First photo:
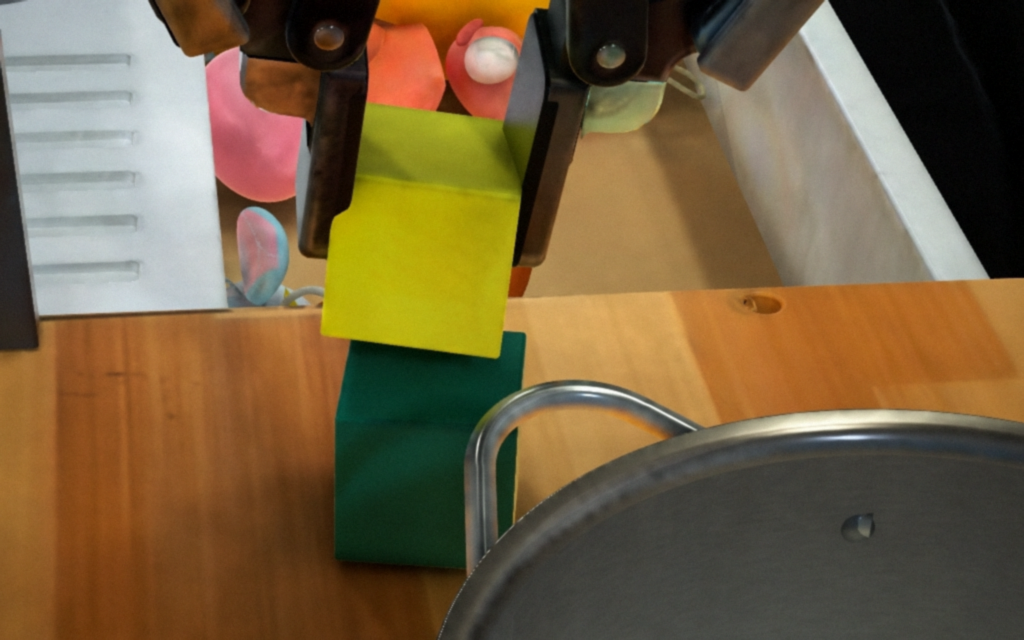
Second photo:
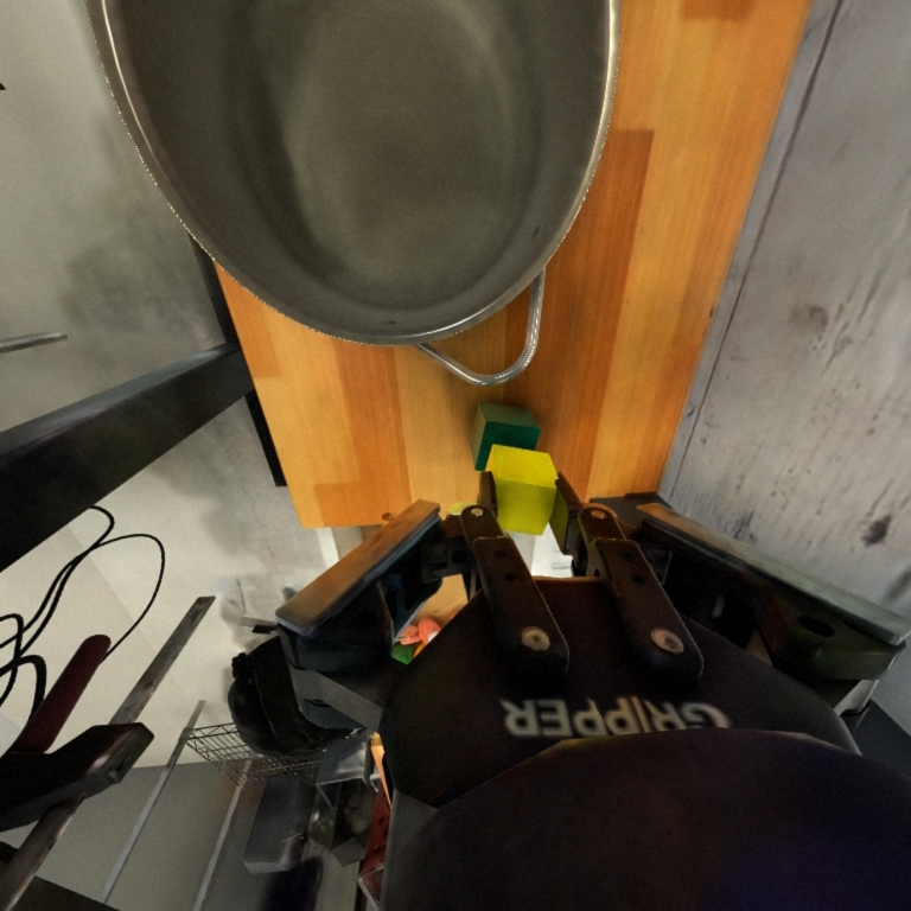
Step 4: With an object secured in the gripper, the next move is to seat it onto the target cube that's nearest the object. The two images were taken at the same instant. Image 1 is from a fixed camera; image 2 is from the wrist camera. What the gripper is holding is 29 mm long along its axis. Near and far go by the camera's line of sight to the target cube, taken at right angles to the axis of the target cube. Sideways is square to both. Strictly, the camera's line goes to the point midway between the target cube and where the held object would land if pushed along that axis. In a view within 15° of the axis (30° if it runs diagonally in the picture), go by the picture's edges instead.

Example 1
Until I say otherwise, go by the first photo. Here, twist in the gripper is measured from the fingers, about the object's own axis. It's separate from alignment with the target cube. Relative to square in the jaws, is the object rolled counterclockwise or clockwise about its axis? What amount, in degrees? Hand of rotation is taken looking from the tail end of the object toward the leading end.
clockwise, 11°
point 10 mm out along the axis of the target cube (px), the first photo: (434,321)
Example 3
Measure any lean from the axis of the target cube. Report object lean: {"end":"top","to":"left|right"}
{"end":"top","to":"right"}
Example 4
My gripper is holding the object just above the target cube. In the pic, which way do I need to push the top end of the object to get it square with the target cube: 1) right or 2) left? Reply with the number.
2
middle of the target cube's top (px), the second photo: (507,450)
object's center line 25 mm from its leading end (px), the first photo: (433,170)
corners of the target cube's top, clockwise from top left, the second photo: (486,421), (542,428), (526,477), (474,471)
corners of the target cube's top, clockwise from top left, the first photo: (353,318), (527,330), (518,430), (333,418)
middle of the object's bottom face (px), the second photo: (513,471)
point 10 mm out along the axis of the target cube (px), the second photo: (511,459)
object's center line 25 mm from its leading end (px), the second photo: (519,503)
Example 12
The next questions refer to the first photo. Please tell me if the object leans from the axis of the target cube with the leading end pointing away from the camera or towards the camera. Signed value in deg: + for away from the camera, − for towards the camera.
-4
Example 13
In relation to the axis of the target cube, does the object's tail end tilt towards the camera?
no
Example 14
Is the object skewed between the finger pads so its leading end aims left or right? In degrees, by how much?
left, 1°
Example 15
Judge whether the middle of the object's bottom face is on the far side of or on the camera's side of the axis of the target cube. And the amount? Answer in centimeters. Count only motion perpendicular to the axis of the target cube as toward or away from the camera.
far side, 0.81 cm
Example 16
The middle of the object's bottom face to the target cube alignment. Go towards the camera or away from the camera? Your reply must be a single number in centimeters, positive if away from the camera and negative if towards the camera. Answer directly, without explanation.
-0.81
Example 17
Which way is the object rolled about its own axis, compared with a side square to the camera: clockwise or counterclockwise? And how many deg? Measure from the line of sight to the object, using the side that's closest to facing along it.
clockwise, 2°
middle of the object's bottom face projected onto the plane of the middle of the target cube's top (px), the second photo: (510,464)
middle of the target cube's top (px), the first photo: (433,373)
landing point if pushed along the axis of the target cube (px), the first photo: (416,345)
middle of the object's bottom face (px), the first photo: (417,307)
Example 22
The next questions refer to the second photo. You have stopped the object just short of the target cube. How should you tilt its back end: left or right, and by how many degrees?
Right, 6°
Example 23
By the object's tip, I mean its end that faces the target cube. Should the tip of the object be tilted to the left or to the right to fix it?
The tip should be tilted to the left.
